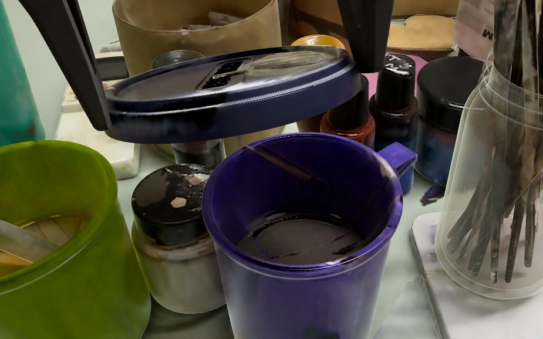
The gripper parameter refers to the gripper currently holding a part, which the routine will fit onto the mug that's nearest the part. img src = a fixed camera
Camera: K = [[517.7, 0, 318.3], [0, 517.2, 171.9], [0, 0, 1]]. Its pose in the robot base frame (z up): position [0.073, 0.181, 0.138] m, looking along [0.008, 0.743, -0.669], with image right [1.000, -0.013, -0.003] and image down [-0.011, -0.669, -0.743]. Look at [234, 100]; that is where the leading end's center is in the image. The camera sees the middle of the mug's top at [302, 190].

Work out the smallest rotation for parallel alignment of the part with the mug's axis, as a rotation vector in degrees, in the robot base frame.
[20, 8, 0]
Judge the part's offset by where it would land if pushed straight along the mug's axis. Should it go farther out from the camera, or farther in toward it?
Farther out from the camera, 6 mm.
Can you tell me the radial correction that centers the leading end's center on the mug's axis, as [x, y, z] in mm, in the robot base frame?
[22.6, 8.3, 0.0]
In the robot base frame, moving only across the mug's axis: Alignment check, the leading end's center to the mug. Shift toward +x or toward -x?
+x
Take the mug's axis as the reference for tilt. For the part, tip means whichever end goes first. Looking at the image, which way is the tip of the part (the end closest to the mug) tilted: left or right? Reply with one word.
right
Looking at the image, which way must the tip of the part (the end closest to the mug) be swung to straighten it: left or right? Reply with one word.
left
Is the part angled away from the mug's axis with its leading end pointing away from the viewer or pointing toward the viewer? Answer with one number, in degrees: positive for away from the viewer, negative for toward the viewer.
-21.1
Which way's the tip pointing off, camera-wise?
Toward the camera.
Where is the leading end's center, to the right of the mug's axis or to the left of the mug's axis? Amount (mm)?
left, 23 mm
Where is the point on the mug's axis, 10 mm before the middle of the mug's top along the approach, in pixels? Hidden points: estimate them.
[302, 173]
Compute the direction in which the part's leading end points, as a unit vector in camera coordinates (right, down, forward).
[0.14, 0.92, 0.37]
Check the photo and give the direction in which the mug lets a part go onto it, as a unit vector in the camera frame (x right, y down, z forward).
[0.00, 0.74, 0.67]
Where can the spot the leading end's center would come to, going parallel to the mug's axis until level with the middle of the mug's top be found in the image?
[248, 205]
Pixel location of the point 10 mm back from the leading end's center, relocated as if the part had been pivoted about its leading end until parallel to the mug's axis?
[231, 76]
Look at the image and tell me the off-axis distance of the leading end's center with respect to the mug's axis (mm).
24 mm
